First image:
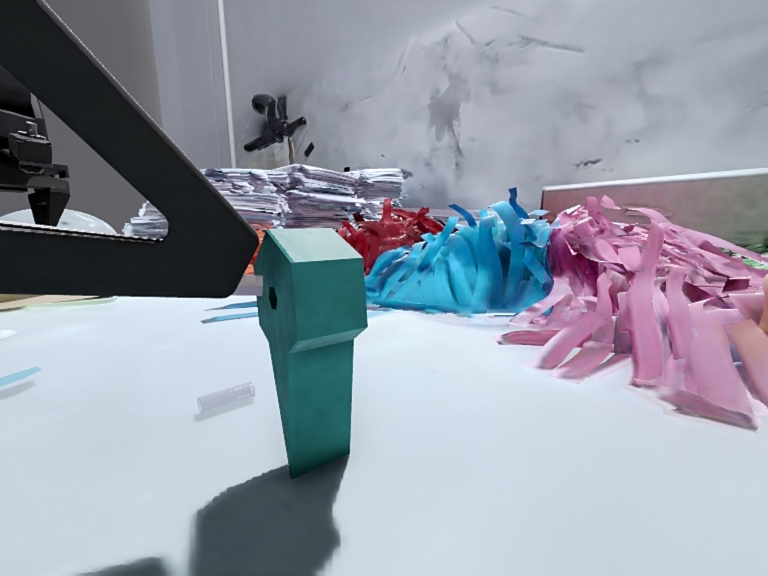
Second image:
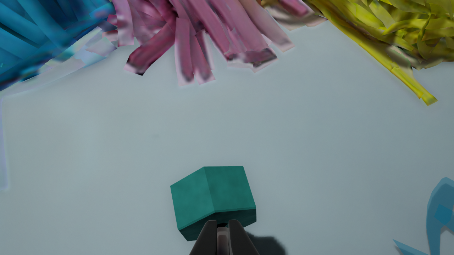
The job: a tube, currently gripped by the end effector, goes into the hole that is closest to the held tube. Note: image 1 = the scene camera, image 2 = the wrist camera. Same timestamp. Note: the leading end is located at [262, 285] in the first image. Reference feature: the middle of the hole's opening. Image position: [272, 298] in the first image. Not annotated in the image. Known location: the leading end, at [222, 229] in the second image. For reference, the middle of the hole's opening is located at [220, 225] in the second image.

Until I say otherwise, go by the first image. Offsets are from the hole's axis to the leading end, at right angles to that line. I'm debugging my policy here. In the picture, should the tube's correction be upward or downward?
Downward

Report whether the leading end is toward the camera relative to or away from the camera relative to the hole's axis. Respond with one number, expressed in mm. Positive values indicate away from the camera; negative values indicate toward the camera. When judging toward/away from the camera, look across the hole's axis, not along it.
-1.0

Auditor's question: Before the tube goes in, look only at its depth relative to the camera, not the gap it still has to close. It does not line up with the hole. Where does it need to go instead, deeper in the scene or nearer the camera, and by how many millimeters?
Deeper in the scene, 1.0 mm

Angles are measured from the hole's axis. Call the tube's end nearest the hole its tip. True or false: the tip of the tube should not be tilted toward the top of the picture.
False

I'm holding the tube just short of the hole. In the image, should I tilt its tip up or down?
Up

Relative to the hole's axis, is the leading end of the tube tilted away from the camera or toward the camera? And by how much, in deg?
Toward, 12 degrees

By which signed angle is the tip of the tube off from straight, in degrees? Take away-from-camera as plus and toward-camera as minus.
-12°
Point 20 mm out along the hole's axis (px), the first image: [170, 311]
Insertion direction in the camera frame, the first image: [0.81, -0.11, 0.58]
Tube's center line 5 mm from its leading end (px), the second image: [222, 244]
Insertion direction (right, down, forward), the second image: [-0.25, -0.81, 0.53]
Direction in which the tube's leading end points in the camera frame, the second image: [-0.02, -0.78, 0.62]
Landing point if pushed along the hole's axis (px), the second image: [221, 222]
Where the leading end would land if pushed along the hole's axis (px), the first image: [272, 284]

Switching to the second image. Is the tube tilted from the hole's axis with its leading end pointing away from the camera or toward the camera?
Away

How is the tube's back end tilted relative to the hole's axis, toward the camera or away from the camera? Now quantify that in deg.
Toward, 6 degrees
